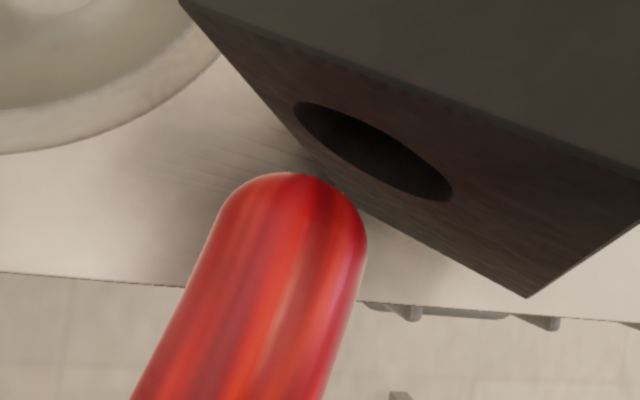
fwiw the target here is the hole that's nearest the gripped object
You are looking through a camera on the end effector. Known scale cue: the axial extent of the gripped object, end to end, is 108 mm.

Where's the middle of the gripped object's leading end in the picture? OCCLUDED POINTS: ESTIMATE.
(325, 185)
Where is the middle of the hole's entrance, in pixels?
(370, 154)
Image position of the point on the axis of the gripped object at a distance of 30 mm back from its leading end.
(236, 345)
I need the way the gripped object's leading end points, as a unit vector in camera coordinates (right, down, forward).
[0.47, -0.84, 0.26]
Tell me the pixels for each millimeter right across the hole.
6.5
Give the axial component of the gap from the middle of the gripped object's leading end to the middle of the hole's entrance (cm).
0.6 cm
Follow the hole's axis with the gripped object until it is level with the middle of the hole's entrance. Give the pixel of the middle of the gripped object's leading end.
(344, 155)
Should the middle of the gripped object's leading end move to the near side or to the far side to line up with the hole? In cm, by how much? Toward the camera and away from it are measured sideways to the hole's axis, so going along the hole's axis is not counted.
near side, 1.0 cm
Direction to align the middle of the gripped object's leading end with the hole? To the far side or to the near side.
near side
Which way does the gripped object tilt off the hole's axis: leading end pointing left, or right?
left
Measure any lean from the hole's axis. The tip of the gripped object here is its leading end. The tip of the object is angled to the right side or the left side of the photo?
It is angled to the left side.
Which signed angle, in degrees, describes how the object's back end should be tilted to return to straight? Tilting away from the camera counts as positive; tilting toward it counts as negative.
+10°
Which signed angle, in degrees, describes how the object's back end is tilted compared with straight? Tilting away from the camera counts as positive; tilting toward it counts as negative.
-10°
